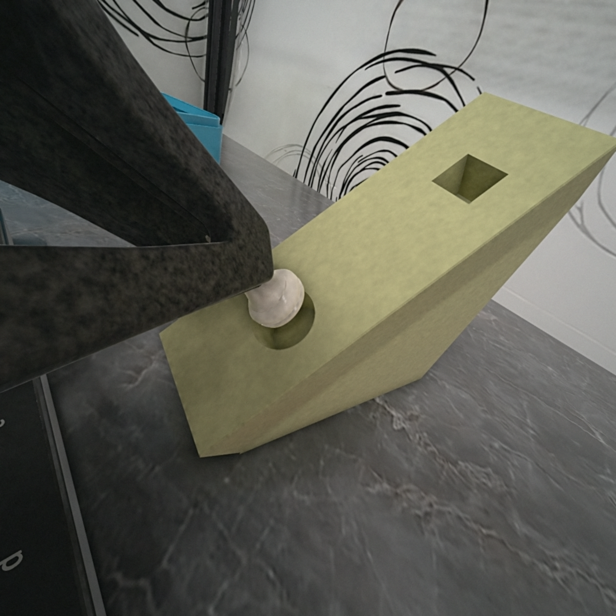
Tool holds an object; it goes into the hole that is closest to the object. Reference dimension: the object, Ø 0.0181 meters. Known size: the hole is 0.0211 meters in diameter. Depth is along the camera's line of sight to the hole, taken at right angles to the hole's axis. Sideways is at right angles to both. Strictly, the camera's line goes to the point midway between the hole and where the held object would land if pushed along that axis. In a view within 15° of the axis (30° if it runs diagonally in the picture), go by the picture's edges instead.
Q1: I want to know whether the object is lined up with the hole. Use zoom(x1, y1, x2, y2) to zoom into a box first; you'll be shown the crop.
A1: zoom(230, 210, 400, 380)
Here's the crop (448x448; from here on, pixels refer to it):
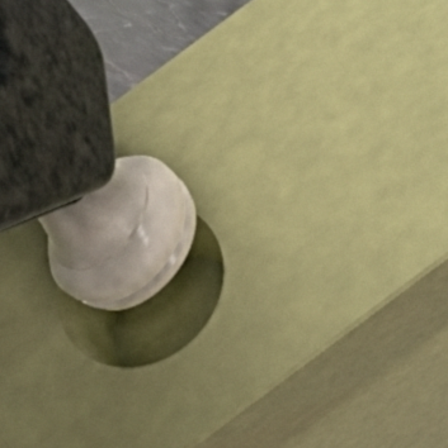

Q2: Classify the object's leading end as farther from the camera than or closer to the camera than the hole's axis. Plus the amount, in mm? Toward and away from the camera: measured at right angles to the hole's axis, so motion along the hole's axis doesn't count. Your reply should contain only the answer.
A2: farther, 2.4 mm

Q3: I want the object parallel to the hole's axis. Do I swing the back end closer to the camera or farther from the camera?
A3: closer

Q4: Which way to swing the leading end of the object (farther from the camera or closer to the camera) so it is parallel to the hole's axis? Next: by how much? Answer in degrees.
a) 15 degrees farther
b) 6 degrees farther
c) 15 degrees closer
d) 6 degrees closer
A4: a

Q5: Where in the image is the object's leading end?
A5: (135, 243)

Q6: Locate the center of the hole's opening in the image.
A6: (137, 280)

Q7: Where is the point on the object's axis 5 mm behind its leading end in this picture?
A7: (108, 222)

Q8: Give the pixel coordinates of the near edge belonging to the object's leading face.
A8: (172, 283)

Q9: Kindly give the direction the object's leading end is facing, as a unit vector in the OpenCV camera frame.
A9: [0.54, 0.44, 0.72]

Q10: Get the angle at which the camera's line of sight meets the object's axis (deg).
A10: 49 degrees

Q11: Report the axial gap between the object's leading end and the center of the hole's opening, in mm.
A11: 2.5 mm

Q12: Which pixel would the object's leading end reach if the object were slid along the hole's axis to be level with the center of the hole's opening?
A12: (143, 251)

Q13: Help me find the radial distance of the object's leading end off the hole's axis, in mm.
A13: 3.7 mm
